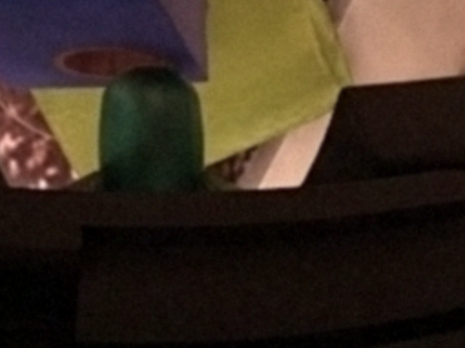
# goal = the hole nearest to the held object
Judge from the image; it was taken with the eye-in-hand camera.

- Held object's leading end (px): (149, 65)
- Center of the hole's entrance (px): (113, 64)
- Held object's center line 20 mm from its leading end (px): (149, 140)
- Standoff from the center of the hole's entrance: 0.9 mm
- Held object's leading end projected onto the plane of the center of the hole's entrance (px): (149, 62)
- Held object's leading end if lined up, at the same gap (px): (113, 67)
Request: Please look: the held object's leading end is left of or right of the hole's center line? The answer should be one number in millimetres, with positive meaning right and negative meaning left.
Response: 9.5
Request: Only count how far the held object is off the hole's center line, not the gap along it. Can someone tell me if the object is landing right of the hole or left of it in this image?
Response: It's landing right of it.
